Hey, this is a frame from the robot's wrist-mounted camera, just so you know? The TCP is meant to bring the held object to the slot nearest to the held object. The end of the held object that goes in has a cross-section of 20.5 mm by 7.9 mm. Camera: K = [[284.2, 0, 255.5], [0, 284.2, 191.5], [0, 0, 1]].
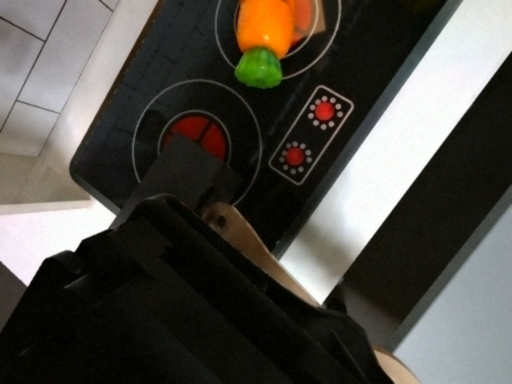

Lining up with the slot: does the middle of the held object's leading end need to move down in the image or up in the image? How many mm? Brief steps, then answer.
Leading end at (209, 208), slot at (202, 203)
Gap along the axis ≈ 5.1 mm
Pushed straight in, it lands at (202, 203)
Its miss has a component of 0.2 px up in the image
Scale that way ≈ 1.82 px/mm
Offset = 0.2 / 1.82 = 0.1 mm
Answer: down, 0.1 mm
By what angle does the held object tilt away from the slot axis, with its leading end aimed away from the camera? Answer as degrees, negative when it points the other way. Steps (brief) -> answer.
If it were straight, the held object would be seen about 74° from end-on
It's seen about 73° from end-on
Its tail end leans 74 - 73 = 1° closer to the camera, so its leading end points farther from the camera
Answer: 1
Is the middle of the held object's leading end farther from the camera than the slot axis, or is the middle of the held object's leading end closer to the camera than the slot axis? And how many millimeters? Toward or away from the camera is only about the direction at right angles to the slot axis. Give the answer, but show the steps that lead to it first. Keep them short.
Leading end at (209, 208), slot at (202, 203)
Gap along the axis ≈ 5.1 mm
Pushed straight in, it lands at (202, 203)
Its miss has a component of 0.2 px closer to the camera
Scale that way ≈ 0.56 px/mm
Offset = 0.2 / 0.56 = 0.4 mm
Answer: closer, 0.4 mm
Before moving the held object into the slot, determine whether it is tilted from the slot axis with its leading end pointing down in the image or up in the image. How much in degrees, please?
up, 11°
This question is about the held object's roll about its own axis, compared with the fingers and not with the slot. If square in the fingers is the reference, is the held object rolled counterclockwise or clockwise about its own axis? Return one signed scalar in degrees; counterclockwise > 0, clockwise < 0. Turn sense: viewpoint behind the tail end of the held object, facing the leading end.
-16
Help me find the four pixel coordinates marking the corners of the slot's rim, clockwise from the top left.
(210, 186), (215, 188), (194, 219), (188, 219)
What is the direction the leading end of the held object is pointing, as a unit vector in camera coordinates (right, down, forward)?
[-0.68, -0.70, 0.22]
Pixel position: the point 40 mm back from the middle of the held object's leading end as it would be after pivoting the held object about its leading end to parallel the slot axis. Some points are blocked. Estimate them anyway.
(268, 251)
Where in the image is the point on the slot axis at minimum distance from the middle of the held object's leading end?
(209, 208)
